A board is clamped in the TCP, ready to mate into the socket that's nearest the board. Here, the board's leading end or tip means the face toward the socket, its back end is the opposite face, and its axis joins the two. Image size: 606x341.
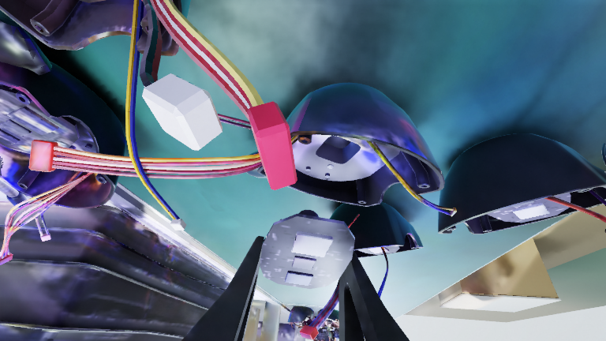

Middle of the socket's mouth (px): (337, 150)
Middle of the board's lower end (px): (307, 215)
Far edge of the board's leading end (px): (308, 222)
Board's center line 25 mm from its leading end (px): (304, 259)
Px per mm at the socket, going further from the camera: 1.1
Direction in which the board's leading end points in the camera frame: [0.07, -0.69, 0.72]
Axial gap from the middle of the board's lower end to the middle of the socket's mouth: 36.0 mm
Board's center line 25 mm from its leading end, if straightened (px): (304, 263)
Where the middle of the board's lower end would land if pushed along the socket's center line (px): (312, 161)
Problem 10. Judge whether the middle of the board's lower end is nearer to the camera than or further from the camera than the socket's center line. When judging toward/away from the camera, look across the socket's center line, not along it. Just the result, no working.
Further
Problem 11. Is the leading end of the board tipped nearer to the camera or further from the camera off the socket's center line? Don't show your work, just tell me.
Further
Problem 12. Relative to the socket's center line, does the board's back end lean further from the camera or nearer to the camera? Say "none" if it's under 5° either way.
Nearer
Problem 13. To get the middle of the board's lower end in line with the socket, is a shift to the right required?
Yes
